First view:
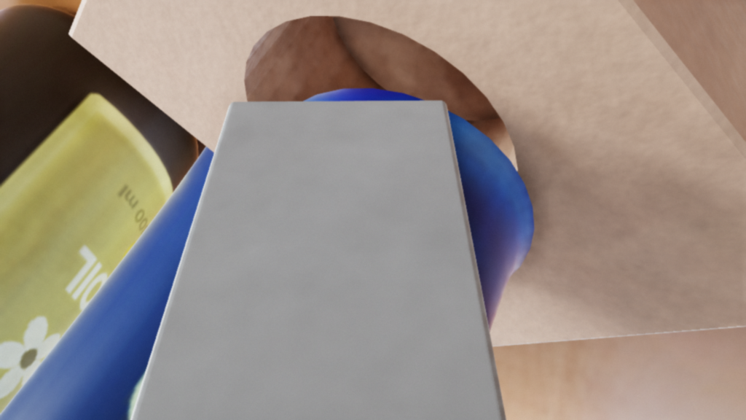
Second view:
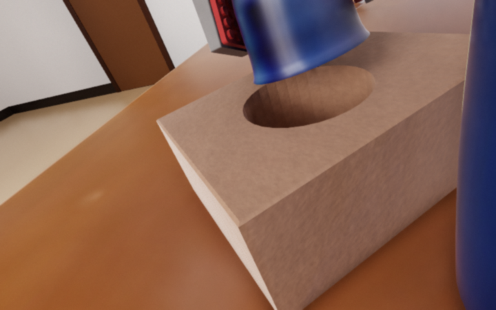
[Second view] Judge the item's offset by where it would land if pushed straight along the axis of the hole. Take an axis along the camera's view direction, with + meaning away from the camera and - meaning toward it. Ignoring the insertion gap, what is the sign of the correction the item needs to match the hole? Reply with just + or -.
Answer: -

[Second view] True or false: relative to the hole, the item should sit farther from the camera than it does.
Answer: False

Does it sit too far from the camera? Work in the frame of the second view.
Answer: Yes.

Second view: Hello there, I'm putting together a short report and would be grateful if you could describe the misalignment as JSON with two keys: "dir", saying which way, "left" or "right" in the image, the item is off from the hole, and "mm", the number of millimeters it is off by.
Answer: {"dir": "right", "mm": 3.4}

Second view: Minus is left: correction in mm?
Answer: -3.4 mm

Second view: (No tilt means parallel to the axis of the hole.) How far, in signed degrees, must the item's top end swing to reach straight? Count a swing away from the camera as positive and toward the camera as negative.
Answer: -8°

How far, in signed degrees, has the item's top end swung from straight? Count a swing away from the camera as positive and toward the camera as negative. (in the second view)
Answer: +8°

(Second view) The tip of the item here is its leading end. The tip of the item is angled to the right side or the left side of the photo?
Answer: It is angled to the right side.

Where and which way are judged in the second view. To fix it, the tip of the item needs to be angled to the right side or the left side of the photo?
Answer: It needs to be angled to the left side.

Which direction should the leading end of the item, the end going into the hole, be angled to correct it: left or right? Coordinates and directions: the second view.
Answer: left
